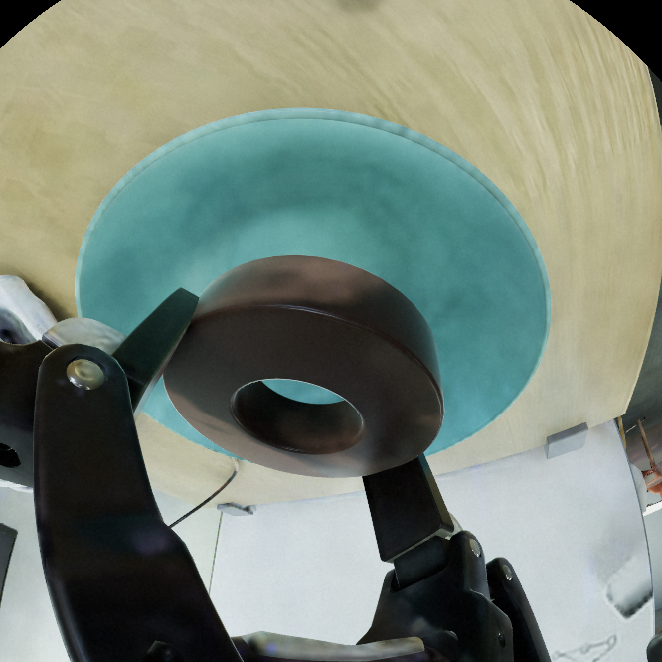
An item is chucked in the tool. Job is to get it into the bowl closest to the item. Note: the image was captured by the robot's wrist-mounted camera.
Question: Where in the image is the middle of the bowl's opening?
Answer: (301, 384)

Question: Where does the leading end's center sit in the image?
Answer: (308, 368)

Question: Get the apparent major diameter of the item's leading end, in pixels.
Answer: 252 px

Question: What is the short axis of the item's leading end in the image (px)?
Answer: 175 px

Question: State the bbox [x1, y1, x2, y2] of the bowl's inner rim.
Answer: [79, 119, 545, 470]

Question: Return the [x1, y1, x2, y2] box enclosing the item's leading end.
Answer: [189, 252, 438, 433]

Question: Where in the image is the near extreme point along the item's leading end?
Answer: (322, 255)

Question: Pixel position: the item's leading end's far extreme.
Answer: (300, 429)

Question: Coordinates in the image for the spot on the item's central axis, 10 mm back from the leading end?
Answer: (301, 395)

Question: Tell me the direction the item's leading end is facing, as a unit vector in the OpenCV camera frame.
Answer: [0.16, -0.77, 0.62]

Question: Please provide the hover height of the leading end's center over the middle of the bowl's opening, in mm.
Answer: 6.7 mm

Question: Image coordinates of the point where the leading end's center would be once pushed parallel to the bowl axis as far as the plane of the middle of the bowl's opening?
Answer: (309, 351)

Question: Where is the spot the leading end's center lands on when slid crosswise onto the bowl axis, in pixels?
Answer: (299, 399)

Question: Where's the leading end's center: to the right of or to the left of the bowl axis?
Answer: Right

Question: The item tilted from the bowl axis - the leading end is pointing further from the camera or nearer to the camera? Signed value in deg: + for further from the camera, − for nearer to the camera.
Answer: 1.1

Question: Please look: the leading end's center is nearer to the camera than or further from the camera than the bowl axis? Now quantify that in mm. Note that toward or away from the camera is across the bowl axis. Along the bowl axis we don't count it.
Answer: Nearer, 17.4 mm

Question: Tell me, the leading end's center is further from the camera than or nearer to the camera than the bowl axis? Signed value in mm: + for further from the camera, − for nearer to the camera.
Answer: -17.4

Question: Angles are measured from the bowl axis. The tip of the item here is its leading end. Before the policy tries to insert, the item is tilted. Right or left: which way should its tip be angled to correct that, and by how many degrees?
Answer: Left, 5.2 degrees

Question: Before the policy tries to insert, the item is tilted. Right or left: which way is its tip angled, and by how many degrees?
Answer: Right, 5.2 degrees
